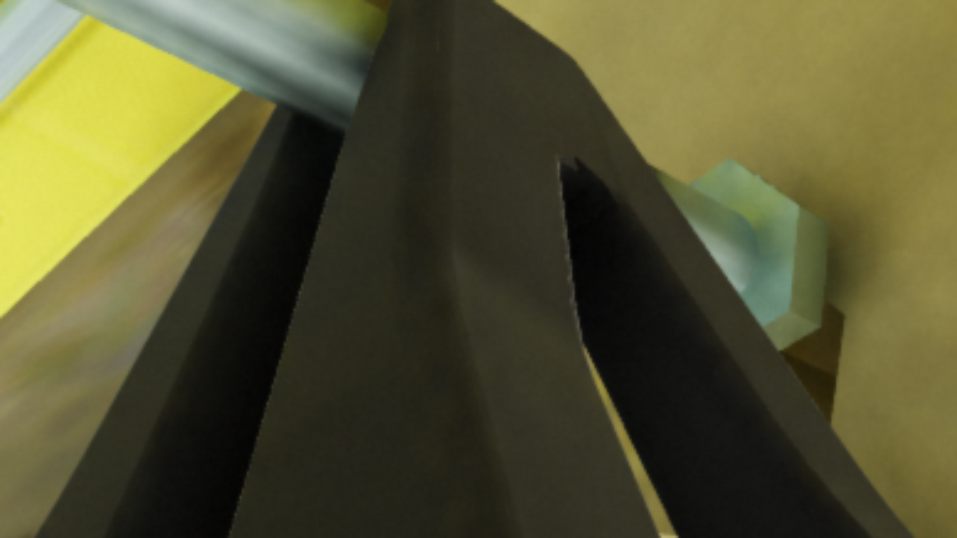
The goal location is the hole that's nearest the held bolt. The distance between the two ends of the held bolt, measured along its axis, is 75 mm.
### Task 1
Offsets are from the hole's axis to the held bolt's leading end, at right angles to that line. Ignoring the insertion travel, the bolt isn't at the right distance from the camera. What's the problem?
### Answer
It's too far from the camera.
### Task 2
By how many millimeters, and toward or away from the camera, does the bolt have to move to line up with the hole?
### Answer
2 mm toward the camera.
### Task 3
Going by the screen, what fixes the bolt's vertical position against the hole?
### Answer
Bring it lower
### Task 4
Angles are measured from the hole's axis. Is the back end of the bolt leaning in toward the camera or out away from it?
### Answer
toward
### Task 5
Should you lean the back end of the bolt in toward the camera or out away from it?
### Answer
away
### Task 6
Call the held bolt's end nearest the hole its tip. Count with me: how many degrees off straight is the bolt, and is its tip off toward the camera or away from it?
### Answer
17 degrees, away from the camera.
